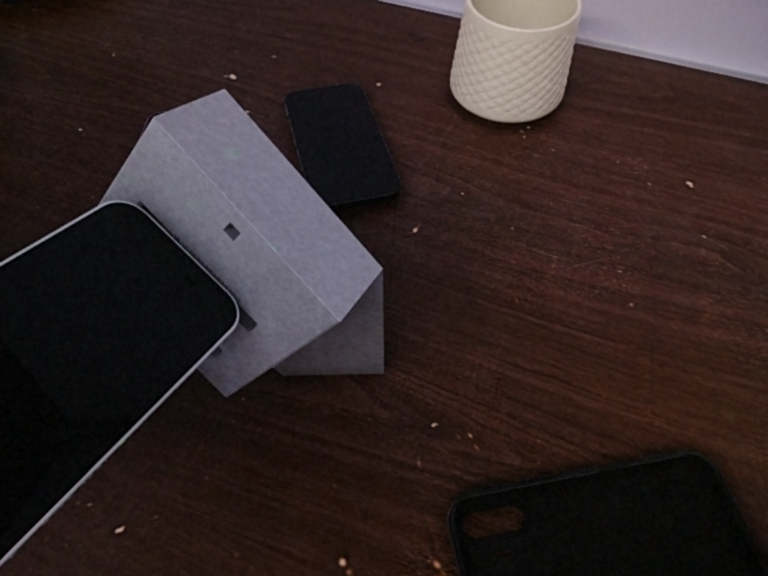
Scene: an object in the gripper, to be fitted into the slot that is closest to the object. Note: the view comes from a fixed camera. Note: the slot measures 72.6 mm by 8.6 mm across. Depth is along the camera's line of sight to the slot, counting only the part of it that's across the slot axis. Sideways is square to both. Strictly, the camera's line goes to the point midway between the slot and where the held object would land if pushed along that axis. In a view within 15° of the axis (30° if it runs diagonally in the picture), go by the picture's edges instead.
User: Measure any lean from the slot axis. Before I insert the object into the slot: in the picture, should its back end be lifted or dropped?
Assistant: Lifted
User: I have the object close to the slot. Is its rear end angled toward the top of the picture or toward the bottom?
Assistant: Bottom
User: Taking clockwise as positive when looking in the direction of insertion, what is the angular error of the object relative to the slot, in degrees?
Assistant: -2°
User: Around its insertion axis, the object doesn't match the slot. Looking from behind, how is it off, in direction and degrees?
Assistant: Counter-clockwise by 2°
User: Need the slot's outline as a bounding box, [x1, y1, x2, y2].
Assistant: [132, 199, 258, 332]
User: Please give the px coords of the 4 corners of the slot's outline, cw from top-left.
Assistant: (139, 199), (258, 325), (248, 332), (132, 210)
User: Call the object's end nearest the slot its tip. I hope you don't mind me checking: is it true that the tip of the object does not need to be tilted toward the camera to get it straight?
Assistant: Yes
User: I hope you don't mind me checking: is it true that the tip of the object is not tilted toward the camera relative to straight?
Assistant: No
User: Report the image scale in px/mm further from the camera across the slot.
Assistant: 1.5
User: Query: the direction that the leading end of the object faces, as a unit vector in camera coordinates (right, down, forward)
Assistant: [0.41, -0.55, 0.72]
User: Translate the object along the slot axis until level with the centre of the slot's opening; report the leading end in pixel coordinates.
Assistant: (191, 253)
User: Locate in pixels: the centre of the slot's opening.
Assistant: (196, 268)
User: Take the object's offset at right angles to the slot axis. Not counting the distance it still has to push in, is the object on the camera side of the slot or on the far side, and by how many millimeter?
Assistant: On the camera side, 4.0 mm.
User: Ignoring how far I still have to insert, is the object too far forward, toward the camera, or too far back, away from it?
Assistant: It's too far forward.
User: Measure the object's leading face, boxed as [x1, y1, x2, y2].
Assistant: [132, 202, 239, 308]
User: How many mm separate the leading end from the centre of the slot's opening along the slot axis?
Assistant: 3.0 mm
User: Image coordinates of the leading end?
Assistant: (186, 257)
